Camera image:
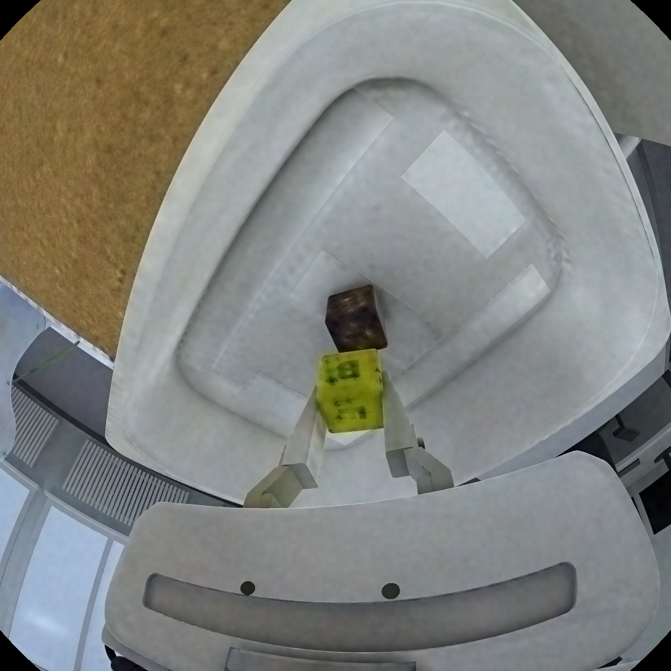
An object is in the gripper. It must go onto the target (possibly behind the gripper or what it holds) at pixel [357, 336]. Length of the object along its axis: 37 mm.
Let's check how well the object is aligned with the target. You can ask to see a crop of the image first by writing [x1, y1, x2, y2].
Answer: [260, 260, 450, 450]
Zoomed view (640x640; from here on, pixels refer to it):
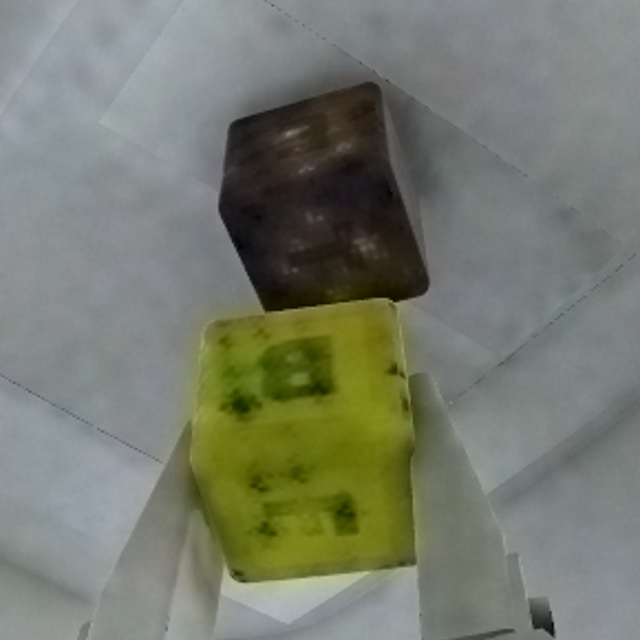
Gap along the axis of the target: 24.3 mm
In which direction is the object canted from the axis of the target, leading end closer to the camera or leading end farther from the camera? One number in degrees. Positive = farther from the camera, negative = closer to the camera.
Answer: +1
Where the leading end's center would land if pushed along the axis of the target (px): (311, 294)
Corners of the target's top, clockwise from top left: (217, 211), (386, 164), (430, 297), (274, 335)
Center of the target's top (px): (327, 255)
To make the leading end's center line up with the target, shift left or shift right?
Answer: Right
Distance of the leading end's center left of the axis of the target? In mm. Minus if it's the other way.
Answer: +3.3
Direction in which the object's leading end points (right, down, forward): [0.03, -0.59, 0.81]
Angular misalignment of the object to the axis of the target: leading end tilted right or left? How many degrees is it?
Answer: 1° left
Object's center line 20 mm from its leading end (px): (313, 449)
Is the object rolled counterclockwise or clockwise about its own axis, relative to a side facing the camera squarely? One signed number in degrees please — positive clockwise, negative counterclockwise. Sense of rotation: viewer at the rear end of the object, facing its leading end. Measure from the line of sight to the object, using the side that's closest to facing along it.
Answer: -8
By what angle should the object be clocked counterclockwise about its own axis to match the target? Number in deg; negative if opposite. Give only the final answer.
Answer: +9
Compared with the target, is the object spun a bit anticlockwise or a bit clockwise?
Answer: clockwise
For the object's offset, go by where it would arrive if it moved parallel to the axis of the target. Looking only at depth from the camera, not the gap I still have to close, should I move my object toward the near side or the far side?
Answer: Toward the near side.
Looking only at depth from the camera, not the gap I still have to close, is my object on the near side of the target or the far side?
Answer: It's on the far side.
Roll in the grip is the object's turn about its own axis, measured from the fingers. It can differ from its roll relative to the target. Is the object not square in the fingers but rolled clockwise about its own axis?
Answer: Yes
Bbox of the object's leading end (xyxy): [201, 290, 411, 446]
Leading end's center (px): (311, 374)
